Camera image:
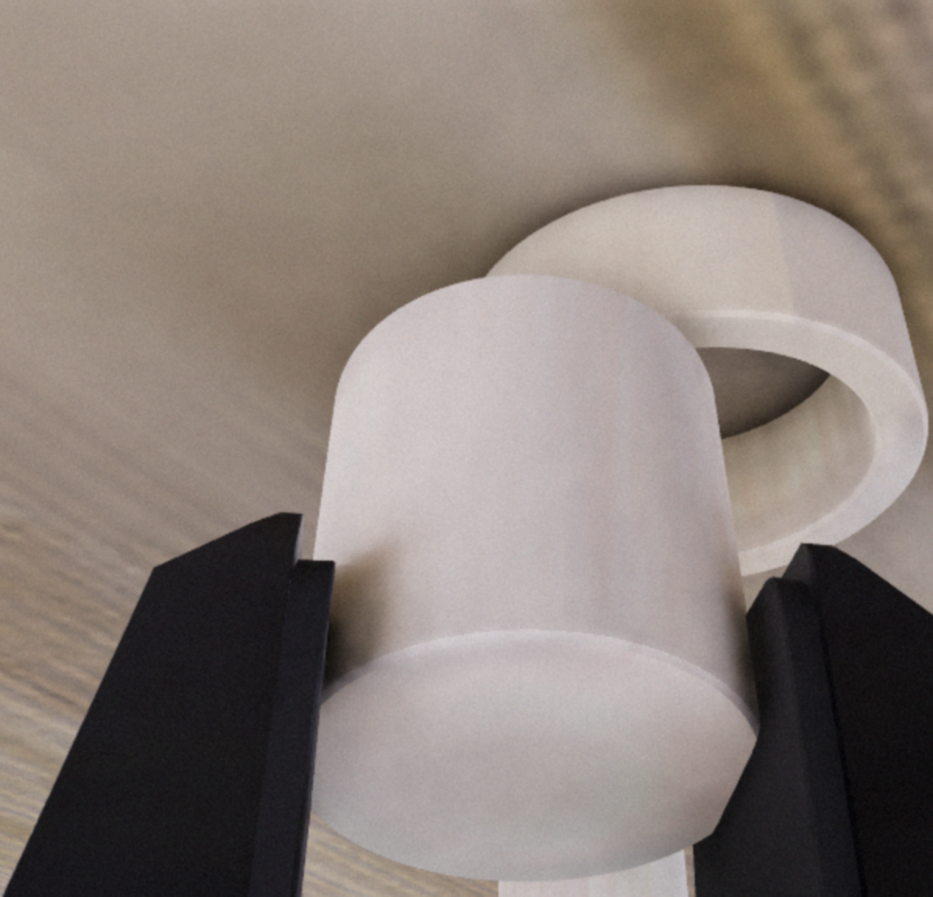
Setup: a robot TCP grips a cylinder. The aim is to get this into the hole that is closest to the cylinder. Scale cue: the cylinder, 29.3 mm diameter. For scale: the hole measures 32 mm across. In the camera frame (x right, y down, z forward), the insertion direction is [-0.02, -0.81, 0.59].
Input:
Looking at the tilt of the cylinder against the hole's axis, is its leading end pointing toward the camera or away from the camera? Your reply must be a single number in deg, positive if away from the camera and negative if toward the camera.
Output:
8

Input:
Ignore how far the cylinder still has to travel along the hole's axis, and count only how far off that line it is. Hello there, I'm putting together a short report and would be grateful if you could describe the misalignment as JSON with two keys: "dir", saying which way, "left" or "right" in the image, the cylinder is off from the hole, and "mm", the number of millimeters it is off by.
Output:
{"dir": "left", "mm": 13.5}

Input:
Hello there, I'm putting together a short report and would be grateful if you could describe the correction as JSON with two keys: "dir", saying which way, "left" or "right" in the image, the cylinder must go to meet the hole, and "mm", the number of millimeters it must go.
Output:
{"dir": "right", "mm": 13.5}

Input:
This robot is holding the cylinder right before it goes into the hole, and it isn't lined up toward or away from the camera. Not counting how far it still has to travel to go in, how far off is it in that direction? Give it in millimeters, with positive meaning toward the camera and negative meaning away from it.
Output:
+16.7 mm

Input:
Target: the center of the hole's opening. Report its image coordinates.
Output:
(691, 470)

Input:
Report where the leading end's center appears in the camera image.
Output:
(524, 421)

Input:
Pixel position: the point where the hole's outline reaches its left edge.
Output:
(508, 483)

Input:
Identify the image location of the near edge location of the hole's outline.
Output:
(692, 352)

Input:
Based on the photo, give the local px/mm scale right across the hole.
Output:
11.2

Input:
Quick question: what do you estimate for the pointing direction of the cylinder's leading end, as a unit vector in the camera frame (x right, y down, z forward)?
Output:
[-0.01, -0.72, 0.70]

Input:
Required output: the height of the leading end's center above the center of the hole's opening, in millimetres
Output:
5.9

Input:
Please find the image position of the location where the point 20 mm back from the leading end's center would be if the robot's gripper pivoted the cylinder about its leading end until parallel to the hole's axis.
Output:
(530, 654)

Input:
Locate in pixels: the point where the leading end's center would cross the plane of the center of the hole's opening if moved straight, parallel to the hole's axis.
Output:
(523, 363)

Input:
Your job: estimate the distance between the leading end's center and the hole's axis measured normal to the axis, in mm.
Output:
21.4
